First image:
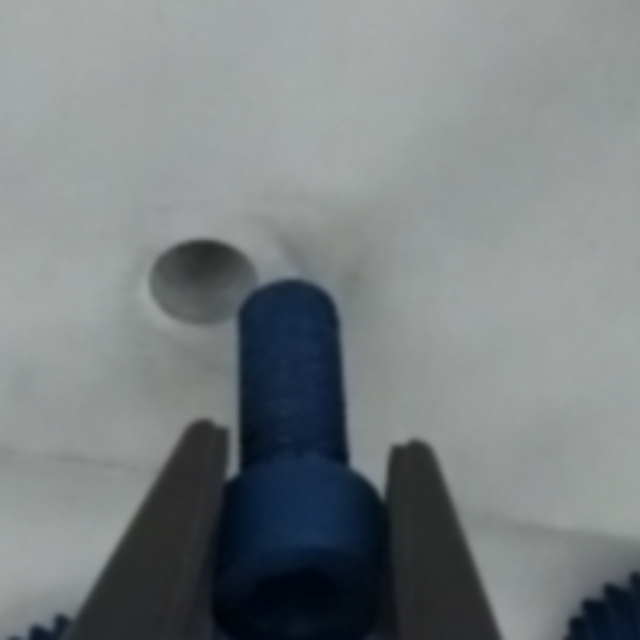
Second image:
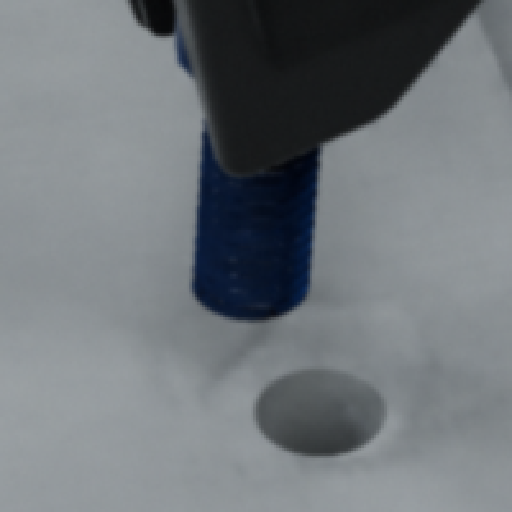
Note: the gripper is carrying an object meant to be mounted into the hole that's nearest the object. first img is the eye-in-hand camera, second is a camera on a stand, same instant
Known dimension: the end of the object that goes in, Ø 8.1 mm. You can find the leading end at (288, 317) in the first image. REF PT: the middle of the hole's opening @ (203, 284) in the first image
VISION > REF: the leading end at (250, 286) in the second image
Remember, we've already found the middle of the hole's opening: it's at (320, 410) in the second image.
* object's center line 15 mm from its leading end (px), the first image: (294, 458)
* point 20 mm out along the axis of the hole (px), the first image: (199, 451)
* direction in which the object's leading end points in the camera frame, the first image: [-0.07, -0.69, 0.72]
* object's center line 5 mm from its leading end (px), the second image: (254, 229)
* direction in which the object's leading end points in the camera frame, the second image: [-0.05, 0.78, 0.62]
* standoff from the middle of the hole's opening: 6.8 mm
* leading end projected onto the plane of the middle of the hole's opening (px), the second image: (250, 359)
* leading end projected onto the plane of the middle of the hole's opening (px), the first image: (286, 265)

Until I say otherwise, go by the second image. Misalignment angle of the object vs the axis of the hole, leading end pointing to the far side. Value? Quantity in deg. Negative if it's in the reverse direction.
-2

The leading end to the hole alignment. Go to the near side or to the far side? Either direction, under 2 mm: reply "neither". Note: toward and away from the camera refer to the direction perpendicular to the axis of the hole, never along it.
near side

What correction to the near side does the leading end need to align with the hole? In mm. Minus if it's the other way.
5.3

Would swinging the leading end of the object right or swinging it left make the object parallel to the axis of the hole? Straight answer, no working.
right
